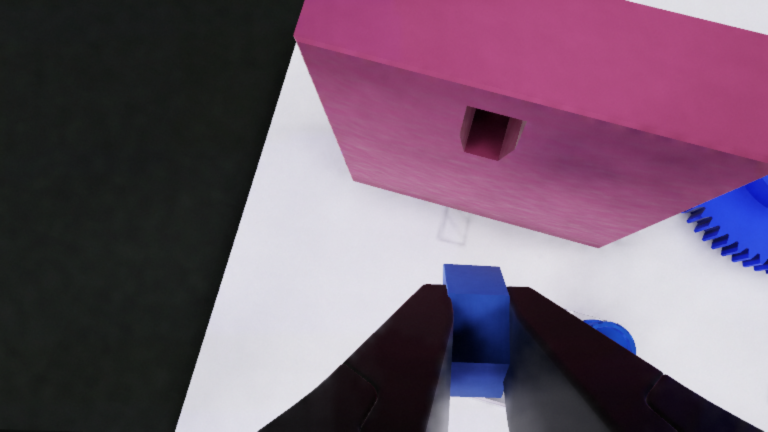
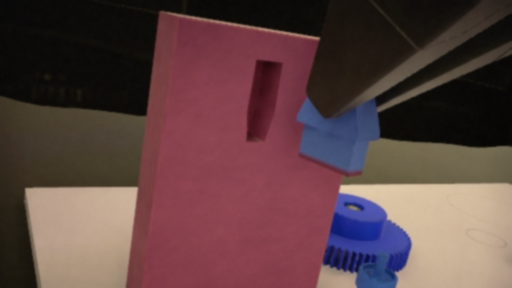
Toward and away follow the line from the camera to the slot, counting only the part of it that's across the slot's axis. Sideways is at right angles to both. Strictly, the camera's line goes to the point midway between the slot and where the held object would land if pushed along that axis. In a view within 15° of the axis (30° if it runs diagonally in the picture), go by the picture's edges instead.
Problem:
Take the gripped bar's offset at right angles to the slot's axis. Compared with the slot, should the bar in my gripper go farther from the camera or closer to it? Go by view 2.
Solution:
It should go closer to the camera.
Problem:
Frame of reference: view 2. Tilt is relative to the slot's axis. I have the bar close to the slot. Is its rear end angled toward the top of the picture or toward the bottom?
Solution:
Top
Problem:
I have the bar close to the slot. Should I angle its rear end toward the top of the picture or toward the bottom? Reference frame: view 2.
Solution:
Bottom
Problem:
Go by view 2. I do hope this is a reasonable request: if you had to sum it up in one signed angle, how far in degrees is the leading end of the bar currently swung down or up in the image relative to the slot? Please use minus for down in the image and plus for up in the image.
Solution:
-6°
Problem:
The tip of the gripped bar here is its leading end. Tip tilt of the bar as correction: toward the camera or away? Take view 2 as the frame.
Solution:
As correction, the tip should be tilted 14° away from the camera.
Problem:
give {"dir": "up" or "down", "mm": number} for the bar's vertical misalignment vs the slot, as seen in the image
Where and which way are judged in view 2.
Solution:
{"dir": "up", "mm": 3.8}
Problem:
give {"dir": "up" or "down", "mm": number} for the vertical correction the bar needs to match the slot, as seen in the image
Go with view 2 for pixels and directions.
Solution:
{"dir": "down", "mm": 3.8}
